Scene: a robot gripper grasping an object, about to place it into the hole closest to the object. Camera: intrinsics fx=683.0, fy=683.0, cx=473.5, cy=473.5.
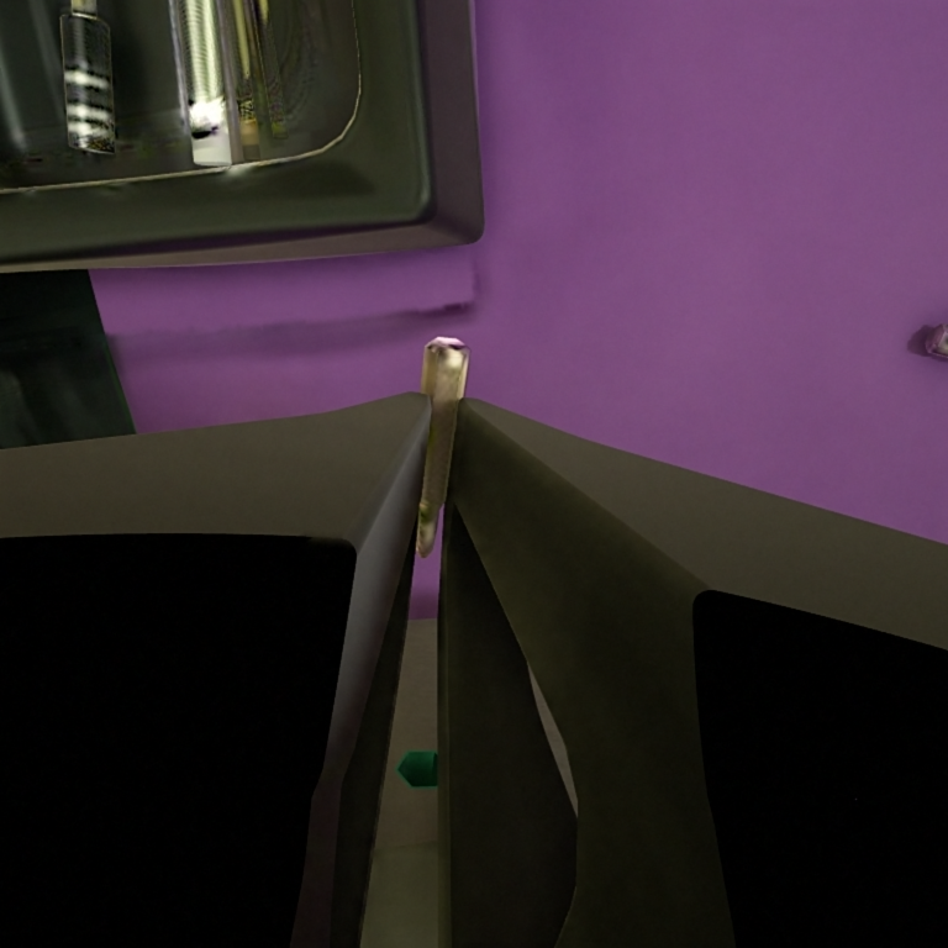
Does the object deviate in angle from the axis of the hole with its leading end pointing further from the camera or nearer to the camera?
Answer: Further
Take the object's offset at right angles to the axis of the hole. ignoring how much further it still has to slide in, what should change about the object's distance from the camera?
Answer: make it farther
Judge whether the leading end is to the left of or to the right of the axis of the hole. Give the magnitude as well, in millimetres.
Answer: 3 mm left
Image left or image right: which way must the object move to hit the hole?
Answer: Image right
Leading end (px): (423, 555)
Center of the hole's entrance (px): (423, 768)
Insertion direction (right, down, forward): [-0.10, 0.94, 0.32]
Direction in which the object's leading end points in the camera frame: [-0.13, 0.84, 0.53]
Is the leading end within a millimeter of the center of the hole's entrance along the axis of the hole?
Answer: No
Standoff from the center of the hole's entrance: 37 mm
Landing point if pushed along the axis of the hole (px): (403, 781)
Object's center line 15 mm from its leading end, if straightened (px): (432, 445)
